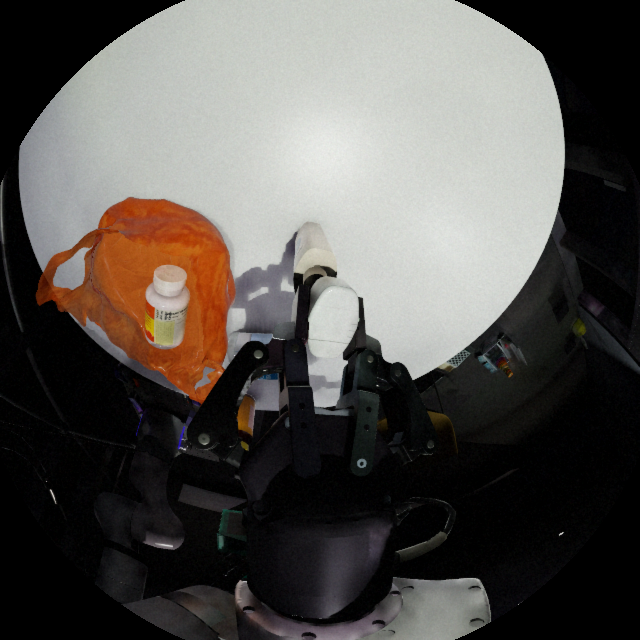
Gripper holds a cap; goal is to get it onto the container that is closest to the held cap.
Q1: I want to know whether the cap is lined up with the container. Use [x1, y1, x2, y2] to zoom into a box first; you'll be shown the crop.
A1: [280, 270, 400, 390]
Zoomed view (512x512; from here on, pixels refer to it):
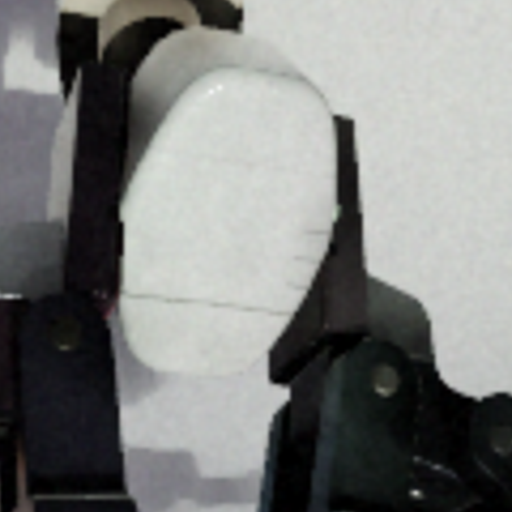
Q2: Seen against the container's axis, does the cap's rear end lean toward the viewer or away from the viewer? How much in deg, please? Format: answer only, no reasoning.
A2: Toward, 11°
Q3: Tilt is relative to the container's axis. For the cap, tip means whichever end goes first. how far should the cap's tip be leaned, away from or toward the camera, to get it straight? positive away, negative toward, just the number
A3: -11°
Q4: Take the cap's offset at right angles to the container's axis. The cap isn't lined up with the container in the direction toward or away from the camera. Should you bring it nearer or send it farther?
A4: Nearer
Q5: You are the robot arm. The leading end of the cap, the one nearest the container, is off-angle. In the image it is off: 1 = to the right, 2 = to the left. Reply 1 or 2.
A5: 2
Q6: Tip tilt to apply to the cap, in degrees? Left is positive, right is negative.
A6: -5°
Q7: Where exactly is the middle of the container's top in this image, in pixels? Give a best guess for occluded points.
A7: [155, 66]
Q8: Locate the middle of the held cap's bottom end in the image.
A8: [198, 173]
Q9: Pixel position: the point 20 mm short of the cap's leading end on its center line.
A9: [223, 227]
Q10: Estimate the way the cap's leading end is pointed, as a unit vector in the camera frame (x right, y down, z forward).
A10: [-0.14, -0.40, 0.90]
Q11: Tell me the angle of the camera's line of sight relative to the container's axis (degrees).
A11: 27°
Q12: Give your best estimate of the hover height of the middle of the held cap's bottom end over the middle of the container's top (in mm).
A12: 17.7 mm
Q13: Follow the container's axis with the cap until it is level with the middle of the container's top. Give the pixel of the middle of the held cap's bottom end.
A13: [187, 116]
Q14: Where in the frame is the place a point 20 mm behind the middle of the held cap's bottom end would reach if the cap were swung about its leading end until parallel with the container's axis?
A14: [214, 252]
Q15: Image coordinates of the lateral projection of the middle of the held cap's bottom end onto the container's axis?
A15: [163, 120]
